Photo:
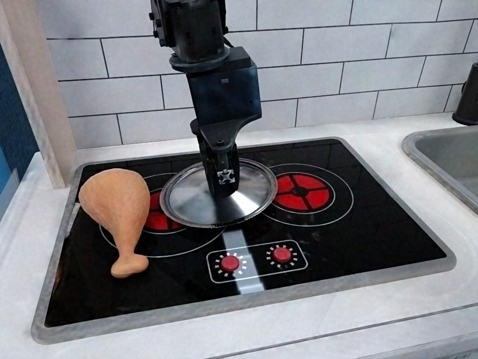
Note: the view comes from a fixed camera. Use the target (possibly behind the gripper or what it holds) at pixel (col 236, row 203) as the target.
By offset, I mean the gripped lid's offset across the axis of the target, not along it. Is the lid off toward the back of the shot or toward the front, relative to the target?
Toward the back
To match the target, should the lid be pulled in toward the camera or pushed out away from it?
Pulled in
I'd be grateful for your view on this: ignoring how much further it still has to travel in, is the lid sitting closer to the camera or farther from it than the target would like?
farther
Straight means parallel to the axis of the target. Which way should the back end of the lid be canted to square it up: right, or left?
It should be canted right.
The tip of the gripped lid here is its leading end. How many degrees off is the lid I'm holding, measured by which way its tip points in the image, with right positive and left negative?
6°
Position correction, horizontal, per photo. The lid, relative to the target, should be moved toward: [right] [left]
Right
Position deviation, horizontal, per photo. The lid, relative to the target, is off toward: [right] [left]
Left
